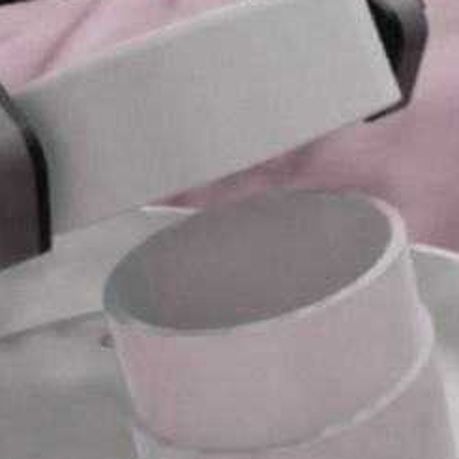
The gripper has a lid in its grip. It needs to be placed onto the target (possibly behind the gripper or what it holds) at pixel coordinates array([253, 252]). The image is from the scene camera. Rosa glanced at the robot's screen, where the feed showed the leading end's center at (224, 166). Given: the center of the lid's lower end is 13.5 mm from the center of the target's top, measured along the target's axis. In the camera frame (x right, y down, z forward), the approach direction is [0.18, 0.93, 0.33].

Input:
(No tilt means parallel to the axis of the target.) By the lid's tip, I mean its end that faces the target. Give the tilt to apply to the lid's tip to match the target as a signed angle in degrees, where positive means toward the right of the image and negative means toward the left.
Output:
-7°
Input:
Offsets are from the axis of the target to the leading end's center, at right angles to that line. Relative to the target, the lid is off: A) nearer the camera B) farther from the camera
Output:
B
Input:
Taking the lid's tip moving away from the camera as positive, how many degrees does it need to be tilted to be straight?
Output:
17°
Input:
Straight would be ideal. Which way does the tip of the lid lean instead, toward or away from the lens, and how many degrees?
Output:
Toward the lens, 17°
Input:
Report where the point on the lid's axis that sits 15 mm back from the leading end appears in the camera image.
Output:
(186, 69)
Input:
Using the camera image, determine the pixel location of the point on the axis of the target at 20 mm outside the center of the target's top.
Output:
(223, 127)
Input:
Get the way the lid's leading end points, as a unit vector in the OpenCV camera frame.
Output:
[0.35, 0.93, 0.06]
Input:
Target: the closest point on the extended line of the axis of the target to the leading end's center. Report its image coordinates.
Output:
(233, 169)
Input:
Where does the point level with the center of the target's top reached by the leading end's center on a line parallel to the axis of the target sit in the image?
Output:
(244, 248)
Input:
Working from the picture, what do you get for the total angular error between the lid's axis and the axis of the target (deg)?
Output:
18°
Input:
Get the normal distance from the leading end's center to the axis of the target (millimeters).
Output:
2.5 mm
